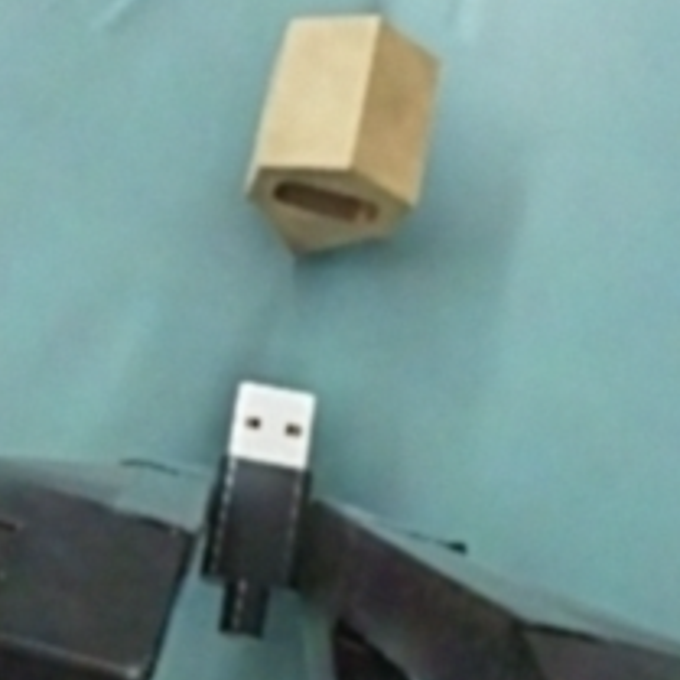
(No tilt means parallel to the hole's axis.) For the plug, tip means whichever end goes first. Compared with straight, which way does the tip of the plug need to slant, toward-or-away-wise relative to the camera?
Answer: Toward the camera
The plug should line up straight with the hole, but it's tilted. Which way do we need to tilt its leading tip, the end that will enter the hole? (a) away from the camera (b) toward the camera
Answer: b
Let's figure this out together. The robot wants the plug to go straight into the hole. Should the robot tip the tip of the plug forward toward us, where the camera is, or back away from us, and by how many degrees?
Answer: Forward toward us, 9 degrees.
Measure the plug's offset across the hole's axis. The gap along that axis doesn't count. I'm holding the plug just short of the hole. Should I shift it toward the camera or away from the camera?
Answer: I should shift it toward the camera.
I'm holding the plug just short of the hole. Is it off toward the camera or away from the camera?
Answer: It's off away from the camera.
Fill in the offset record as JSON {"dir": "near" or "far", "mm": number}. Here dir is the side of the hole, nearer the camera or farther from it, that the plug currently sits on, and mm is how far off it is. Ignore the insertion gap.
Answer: {"dir": "far", "mm": 5.6}
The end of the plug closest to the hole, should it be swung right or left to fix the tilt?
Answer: It should be swung right.
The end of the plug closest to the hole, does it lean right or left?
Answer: It leans left.
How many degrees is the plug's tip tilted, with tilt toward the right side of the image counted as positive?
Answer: -3°
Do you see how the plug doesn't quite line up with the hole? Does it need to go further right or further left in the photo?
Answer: It needs to go further right.
